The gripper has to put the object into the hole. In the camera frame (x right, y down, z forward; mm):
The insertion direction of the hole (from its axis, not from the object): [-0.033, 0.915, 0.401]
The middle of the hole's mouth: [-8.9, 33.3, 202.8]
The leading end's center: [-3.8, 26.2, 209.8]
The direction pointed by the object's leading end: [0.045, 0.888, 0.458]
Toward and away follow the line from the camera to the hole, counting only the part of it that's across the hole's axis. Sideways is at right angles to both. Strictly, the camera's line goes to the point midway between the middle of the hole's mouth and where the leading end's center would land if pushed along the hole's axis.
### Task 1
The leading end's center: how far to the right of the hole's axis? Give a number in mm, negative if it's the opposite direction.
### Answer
5.1
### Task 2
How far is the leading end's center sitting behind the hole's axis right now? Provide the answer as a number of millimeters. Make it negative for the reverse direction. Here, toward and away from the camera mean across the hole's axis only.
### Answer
9.2
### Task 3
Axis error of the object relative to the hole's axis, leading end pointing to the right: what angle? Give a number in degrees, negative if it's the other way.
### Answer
5
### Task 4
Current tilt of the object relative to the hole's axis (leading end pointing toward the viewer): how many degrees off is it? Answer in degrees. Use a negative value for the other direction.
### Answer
-4
